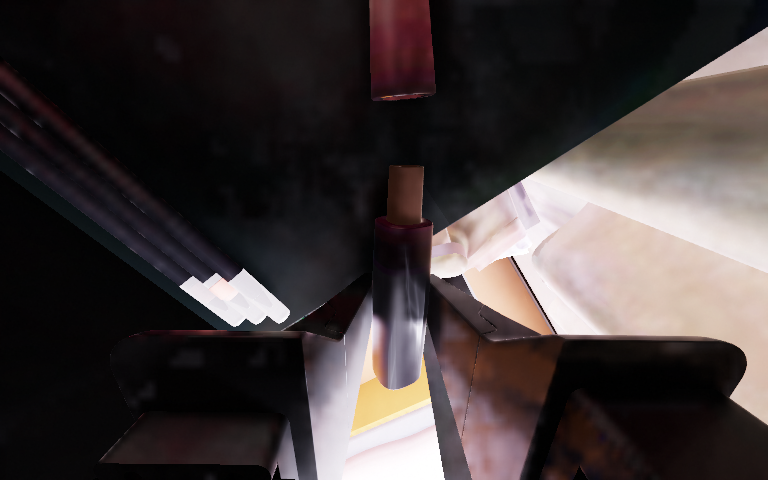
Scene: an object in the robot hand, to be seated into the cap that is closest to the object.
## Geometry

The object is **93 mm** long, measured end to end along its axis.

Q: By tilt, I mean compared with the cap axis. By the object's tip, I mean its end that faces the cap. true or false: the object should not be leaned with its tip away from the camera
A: true
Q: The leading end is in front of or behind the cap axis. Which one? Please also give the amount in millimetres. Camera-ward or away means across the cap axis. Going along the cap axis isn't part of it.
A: Hard to tell from this view: somewhere between 9.0 mm in front and 5.0 mm behind. A closer look or another angle would help.
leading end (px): [406, 165]
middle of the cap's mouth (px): [403, 97]
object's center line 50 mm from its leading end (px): [400, 293]
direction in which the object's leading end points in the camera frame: [0.02, -0.93, -0.36]
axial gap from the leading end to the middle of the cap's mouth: 19.9 mm
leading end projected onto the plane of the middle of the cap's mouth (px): [403, 97]
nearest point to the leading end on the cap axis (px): [406, 165]
